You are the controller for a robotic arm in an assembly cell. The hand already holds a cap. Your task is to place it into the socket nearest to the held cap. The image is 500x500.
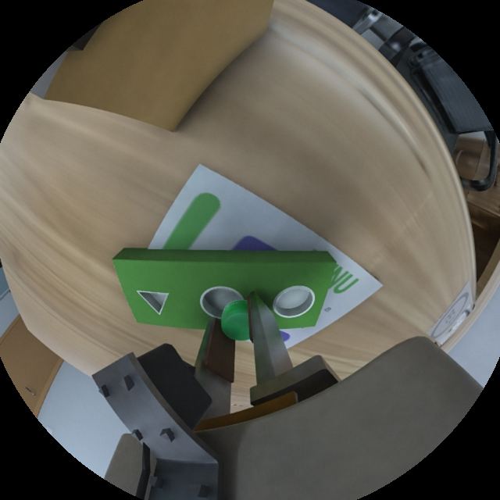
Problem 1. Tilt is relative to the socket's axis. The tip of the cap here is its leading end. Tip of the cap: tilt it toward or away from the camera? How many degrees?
Toward, 10°
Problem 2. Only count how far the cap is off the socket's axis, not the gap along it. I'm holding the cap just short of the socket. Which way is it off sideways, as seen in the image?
Right.
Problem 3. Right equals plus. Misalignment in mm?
15 mm
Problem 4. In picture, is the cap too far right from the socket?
Yes
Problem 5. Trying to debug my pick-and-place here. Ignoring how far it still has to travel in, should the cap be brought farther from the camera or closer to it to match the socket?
Closer
